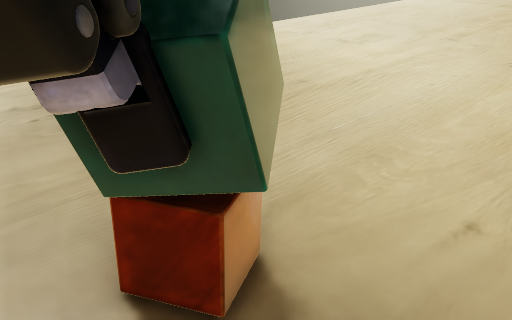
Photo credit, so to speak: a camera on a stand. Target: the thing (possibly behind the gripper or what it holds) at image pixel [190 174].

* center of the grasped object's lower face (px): (200, 137)
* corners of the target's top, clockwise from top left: (105, 192), (165, 143), (264, 159), (222, 214)
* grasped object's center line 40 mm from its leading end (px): (159, 27)
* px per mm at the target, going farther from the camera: 1.4
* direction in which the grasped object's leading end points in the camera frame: [0.19, 0.70, 0.68]
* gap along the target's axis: 13.4 mm
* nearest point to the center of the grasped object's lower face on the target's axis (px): (188, 137)
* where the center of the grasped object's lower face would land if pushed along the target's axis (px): (201, 174)
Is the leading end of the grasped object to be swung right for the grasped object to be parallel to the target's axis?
no
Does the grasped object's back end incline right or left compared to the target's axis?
left
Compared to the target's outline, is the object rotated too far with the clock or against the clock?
against
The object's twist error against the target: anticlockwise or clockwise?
The twist error is anticlockwise.
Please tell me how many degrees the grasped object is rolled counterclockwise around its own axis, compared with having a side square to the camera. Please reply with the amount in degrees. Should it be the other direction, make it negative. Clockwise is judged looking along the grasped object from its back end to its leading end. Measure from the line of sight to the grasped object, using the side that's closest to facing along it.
-25
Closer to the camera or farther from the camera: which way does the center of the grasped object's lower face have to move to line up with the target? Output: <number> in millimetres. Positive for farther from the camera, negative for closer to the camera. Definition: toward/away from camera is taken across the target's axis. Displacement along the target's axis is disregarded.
0.5
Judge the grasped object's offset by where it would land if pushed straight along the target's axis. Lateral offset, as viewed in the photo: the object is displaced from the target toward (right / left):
Right
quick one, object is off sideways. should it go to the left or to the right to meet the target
to the left
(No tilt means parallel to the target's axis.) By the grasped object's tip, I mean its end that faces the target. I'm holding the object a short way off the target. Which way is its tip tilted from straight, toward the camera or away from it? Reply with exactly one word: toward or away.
away
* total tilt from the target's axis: 22°
